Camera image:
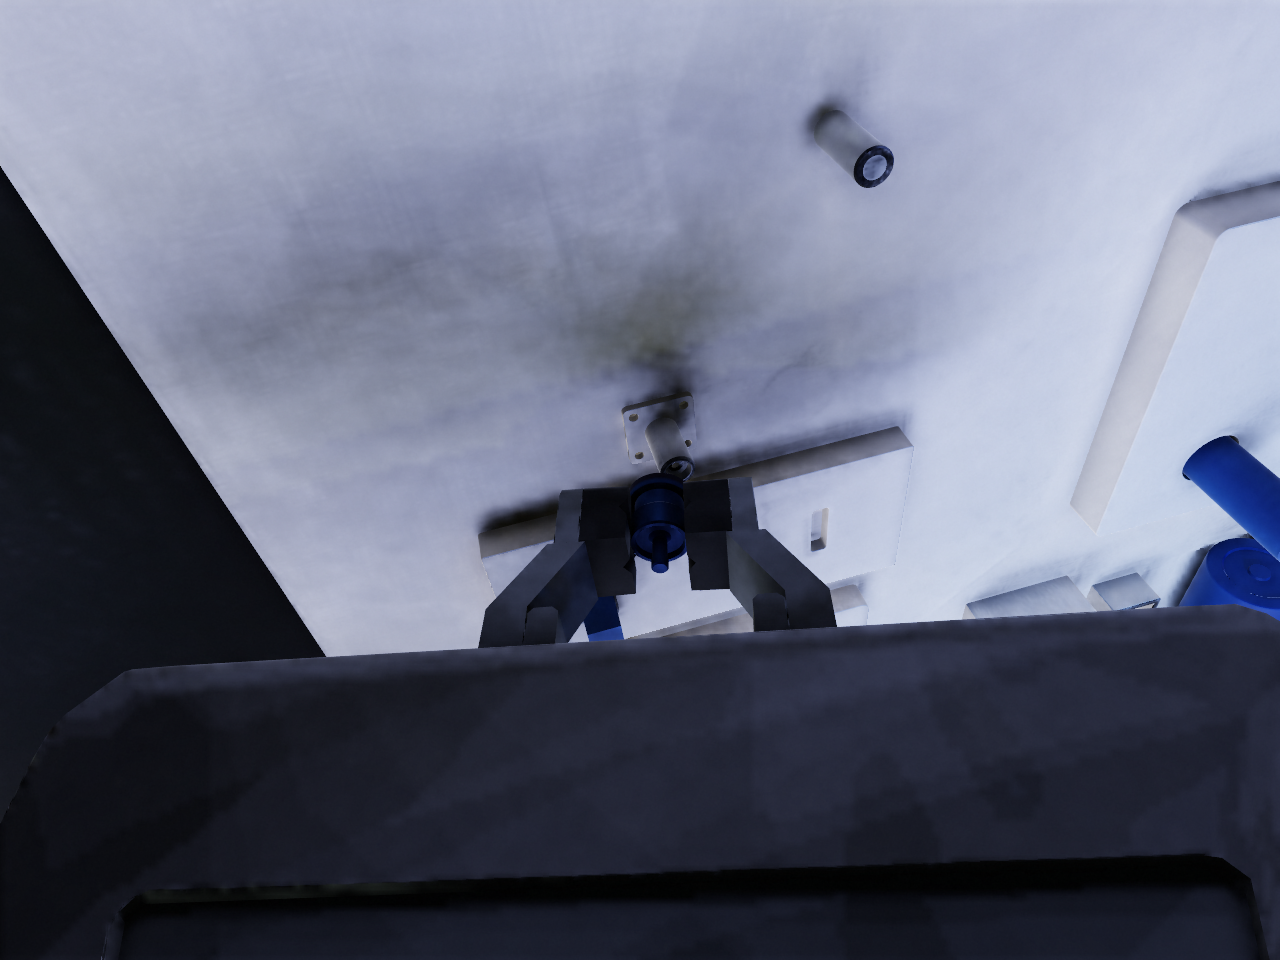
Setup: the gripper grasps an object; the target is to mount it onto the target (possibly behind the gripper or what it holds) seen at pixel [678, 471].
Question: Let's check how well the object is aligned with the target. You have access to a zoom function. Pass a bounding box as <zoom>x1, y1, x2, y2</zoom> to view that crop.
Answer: <zoom>550, 410, 740, 600</zoom>
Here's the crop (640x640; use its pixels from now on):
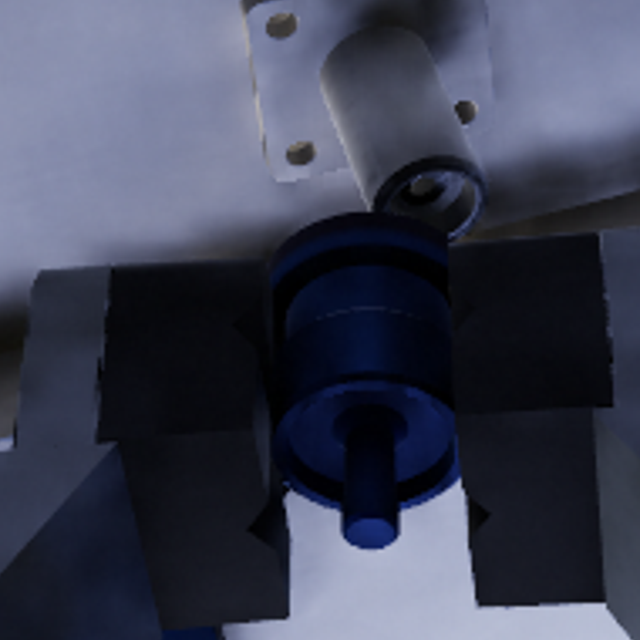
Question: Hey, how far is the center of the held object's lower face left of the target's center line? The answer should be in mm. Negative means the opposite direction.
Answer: +6
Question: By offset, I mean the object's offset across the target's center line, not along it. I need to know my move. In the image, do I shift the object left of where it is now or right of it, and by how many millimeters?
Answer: Right of it, 6 mm
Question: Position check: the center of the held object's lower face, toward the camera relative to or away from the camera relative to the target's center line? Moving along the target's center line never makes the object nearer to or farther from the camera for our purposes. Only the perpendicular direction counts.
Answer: toward
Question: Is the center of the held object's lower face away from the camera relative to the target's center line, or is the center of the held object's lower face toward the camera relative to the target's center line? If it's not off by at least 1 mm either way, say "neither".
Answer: toward
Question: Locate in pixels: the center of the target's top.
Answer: (431, 207)
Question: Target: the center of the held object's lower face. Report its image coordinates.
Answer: (368, 285)
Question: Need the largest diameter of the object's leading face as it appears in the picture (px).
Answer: 214 px
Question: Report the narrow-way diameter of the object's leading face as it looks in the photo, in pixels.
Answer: 154 px
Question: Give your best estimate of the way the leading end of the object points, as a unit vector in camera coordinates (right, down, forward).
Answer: [0.01, -0.68, 0.73]
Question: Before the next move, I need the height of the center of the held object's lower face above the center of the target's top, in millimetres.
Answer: 6 mm
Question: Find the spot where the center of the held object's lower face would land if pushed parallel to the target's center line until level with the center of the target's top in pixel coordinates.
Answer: (344, 221)
